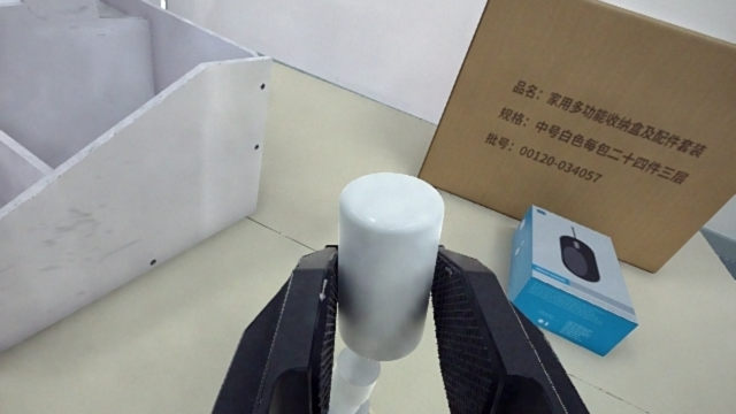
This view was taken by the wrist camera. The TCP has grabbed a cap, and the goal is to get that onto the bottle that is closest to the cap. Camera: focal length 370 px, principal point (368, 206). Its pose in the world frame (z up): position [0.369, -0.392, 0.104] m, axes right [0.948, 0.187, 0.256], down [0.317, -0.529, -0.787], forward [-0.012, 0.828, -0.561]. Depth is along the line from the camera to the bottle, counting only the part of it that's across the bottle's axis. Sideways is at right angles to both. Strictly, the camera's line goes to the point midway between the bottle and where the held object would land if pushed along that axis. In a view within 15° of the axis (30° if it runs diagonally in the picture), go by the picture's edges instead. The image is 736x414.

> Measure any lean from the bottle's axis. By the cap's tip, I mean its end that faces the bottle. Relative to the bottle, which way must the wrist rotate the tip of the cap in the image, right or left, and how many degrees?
Left, 12 degrees

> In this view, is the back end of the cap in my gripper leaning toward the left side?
Yes

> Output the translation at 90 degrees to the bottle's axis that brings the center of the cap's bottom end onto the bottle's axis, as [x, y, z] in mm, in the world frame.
[-0.7, 1.5, 0.0]

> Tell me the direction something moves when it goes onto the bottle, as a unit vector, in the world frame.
[0.00, 0.00, -1.00]

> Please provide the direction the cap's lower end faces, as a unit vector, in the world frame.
[0.22, 0.01, -0.98]

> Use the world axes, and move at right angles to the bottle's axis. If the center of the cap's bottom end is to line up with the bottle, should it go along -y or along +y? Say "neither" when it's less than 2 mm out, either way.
neither

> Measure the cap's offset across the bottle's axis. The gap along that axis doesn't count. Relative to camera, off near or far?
Near

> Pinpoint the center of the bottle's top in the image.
(359, 363)

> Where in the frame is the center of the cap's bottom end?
(380, 323)

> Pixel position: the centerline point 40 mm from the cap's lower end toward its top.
(391, 204)

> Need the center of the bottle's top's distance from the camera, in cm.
12.8 cm

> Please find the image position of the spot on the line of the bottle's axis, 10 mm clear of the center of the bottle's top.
(367, 344)

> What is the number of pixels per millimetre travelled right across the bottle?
3.2

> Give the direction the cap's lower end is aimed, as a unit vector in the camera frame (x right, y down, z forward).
[-0.04, 0.83, 0.55]
